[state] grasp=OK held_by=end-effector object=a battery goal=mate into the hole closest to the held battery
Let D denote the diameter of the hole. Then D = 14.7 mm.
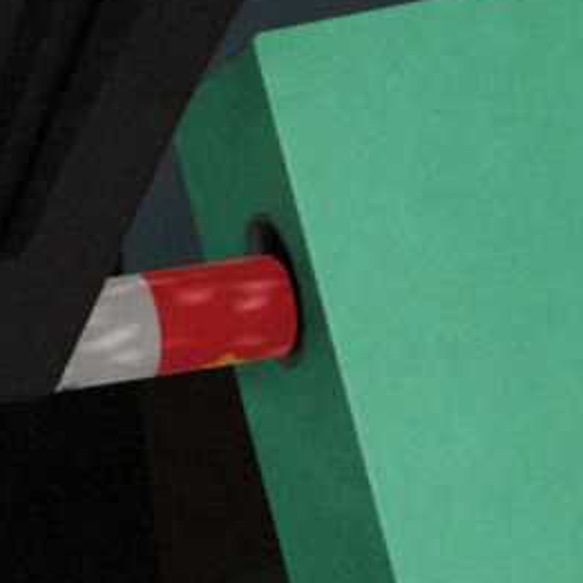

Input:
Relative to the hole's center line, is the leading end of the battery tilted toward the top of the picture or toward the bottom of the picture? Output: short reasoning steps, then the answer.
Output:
Leading end at (289, 303)
20 mm back along its center line: (101, 331)
If it were straight, that would be at (103, 343)
The difference has a component of 12.0 px toward the top of the picture
At about 10.04 px/mm, that's 12.0 / 10.04 = 1.2 mm
Its back end leans asin(1.2 / 20) = 3° that way, so its leading end points toward the bottom of the picture
Answer: down
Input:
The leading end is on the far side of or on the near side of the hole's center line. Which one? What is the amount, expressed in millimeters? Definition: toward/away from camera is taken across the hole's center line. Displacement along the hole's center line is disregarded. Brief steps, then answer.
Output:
Leading end at (289, 303), hole at (274, 290)
Gap along the axis ≈ 0.5 mm
Pushed straight in, it lands at (294, 301)
Its miss has a component of 16.8 px to the near side
Scale that way ≈ 3.21 px/mm
Offset = 16.8 / 3.21 = 5.2 mm
Answer: near side, 5.2 mm
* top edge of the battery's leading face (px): (281, 253)
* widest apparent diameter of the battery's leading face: 101 px
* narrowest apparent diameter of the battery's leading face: 33 px
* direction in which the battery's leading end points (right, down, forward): [0.96, -0.14, 0.26]
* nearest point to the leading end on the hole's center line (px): (269, 291)
